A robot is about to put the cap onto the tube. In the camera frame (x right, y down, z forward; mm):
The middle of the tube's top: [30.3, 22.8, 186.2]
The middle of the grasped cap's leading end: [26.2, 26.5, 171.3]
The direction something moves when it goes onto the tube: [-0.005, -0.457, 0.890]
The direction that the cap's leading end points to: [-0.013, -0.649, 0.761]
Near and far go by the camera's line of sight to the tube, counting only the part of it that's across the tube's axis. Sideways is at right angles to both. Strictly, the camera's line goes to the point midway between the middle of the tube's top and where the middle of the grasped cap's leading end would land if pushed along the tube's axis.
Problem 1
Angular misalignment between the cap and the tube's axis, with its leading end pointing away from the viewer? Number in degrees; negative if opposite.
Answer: -13

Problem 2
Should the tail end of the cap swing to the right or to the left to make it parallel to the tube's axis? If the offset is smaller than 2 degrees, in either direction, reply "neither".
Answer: right

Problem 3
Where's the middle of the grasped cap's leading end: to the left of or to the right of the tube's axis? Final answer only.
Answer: left

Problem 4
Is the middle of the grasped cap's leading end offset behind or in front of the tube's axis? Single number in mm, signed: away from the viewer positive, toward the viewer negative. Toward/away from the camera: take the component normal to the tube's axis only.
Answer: -5
